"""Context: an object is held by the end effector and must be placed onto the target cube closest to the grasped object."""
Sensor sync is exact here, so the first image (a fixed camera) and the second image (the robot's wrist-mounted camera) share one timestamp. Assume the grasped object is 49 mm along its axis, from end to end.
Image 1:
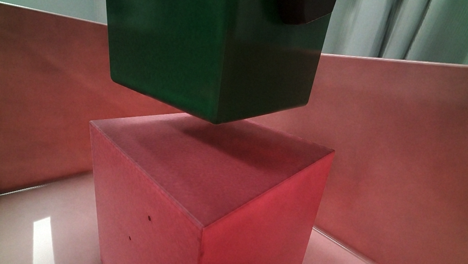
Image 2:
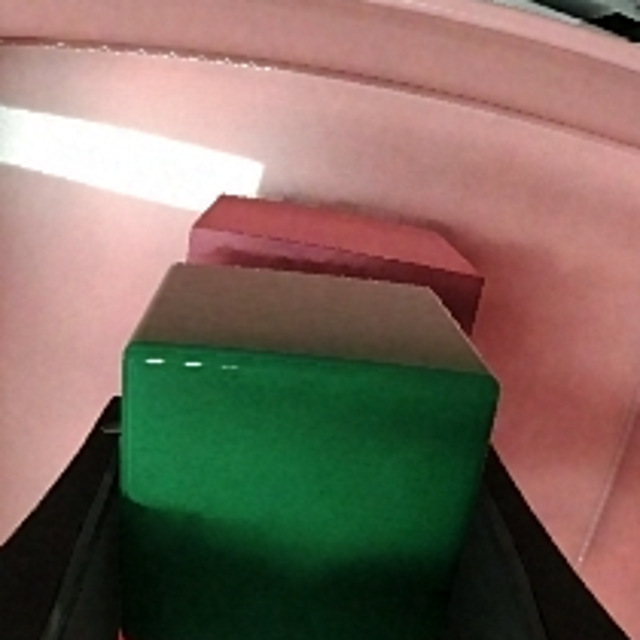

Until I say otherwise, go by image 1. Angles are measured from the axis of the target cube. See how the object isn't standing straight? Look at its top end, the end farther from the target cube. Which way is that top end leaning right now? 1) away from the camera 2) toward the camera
2

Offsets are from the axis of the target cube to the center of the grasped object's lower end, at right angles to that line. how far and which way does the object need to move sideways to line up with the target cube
2.2 mm right

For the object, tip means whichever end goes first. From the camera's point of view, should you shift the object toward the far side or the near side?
The near side
